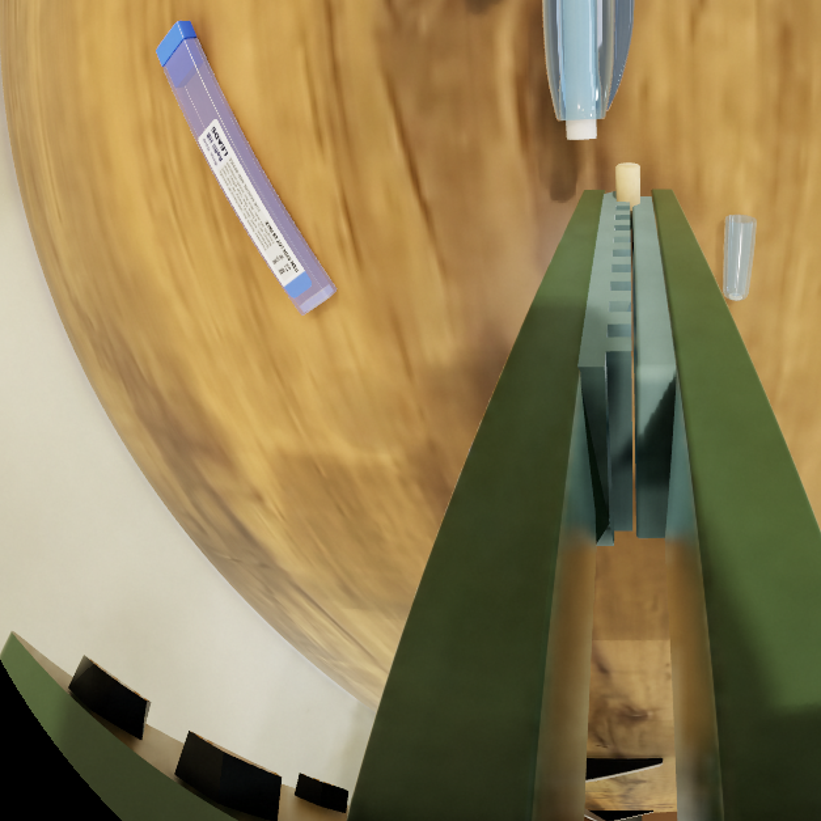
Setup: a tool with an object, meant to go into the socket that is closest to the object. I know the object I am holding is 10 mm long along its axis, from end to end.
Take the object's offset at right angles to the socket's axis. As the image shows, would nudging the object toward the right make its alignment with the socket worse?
Yes

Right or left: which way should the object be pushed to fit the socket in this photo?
It should be pushed to the left.

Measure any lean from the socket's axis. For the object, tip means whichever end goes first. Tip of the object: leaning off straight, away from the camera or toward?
Toward
